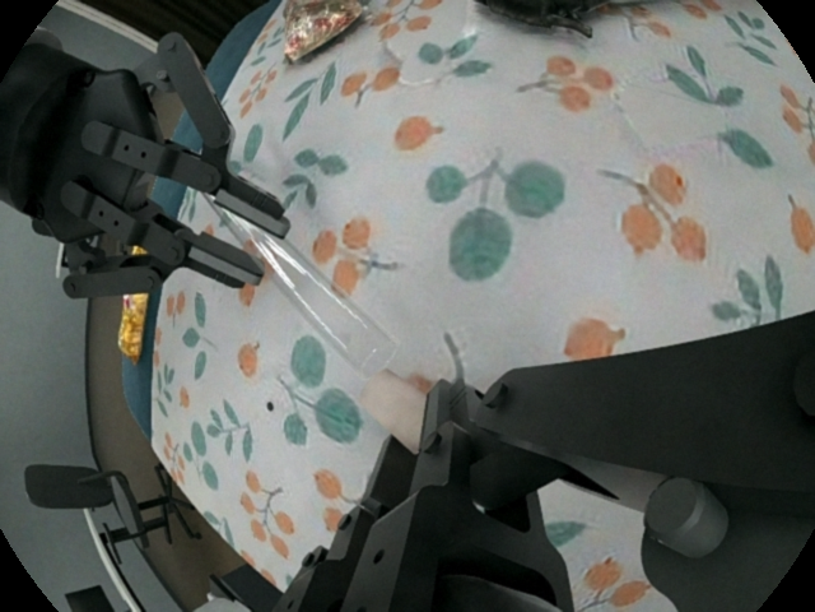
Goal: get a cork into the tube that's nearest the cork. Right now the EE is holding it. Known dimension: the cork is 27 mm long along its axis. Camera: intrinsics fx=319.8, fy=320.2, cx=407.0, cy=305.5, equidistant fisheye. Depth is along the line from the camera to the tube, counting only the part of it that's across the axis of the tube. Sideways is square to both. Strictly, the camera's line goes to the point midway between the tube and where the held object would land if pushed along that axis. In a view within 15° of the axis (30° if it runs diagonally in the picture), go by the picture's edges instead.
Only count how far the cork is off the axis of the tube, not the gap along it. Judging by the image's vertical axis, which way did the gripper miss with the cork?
Down
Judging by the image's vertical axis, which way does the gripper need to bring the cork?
Up
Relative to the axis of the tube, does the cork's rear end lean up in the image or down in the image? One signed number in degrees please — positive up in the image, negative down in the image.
+5
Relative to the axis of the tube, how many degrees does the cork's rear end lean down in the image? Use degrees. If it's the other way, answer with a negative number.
-5
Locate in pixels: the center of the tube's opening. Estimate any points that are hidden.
[380, 360]
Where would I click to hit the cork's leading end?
[373, 385]
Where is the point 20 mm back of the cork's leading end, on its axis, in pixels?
[417, 420]
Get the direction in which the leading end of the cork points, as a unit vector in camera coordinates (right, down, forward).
[-0.77, -0.53, 0.36]
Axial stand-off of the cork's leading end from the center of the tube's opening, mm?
4.6 mm
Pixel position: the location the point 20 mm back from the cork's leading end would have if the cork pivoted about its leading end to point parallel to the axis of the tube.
[413, 424]
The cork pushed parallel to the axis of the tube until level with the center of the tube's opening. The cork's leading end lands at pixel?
[364, 377]
